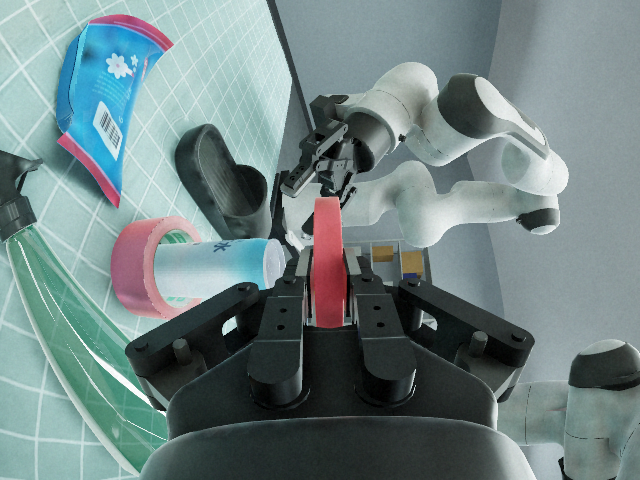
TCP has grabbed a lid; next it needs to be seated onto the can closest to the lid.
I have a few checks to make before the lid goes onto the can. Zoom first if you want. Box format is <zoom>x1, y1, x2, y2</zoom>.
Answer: <zoom>180, 190, 410, 420</zoom>
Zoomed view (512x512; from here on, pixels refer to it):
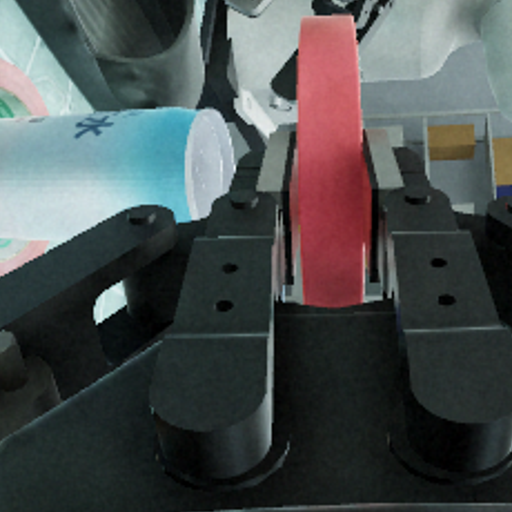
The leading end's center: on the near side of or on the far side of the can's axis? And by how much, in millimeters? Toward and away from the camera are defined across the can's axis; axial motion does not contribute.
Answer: Hard to tell from this view: probably between 36 mm to the near side and 25 mm to the near side. A closer look or another angle would help.
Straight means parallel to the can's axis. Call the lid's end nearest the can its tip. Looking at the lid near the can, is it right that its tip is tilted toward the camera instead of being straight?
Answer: Yes
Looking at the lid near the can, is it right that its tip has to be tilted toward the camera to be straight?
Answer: No
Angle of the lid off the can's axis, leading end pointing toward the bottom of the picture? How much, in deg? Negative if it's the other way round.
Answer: -1
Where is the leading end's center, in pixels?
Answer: (306,176)
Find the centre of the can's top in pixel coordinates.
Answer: (215,174)
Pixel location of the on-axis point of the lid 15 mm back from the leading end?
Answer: (355,175)
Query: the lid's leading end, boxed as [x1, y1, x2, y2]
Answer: [297, 16, 312, 336]
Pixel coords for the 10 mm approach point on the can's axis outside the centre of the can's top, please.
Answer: (241,174)
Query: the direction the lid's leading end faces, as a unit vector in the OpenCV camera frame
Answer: [-1.00, 0.03, 0.03]
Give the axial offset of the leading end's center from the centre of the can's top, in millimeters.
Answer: 41 mm
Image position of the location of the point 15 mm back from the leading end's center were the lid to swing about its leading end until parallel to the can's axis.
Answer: (355,174)
